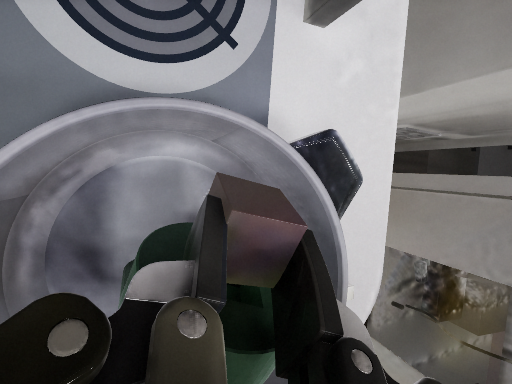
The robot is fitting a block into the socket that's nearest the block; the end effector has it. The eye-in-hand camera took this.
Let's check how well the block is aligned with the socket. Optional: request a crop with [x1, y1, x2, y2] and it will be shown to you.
[130, 170, 300, 340]
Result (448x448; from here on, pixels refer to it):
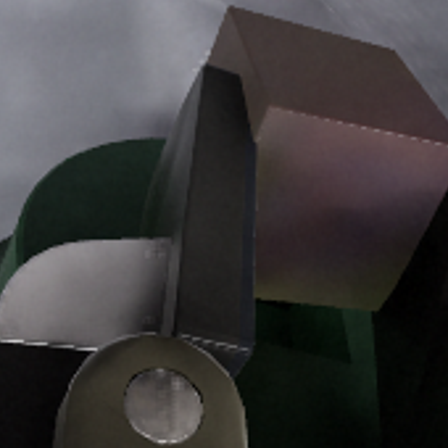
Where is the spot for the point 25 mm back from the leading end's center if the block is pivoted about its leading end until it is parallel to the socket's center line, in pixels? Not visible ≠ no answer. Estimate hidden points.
[351, 76]
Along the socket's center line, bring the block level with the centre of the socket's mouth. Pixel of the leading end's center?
[246, 278]
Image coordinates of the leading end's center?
[269, 234]
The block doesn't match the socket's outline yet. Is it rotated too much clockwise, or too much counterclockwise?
It's rotated too much counterclockwise.
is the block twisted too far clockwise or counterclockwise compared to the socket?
counterclockwise
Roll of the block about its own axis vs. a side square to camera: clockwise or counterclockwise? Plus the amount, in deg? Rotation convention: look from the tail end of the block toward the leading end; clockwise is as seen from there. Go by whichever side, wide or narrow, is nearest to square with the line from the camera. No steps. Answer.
Counterclockwise, 27°
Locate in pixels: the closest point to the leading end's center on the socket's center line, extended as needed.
[277, 228]
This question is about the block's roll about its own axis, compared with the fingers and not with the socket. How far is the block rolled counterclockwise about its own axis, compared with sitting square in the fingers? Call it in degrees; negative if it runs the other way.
+10
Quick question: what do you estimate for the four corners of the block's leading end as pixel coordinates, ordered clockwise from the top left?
[167, 163], [327, 192], [382, 313], [189, 293]
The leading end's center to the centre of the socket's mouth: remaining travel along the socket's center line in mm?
8 mm
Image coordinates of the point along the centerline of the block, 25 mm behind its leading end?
[342, 73]
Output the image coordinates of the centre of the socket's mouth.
[254, 271]
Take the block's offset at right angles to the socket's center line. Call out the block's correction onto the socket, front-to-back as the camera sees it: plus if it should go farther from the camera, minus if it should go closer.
+2 mm
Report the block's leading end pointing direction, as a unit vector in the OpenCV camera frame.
[-0.38, 0.86, 0.34]
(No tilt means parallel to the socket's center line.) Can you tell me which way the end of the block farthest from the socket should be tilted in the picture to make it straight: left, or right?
Right
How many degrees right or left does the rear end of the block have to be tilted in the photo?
3° right.
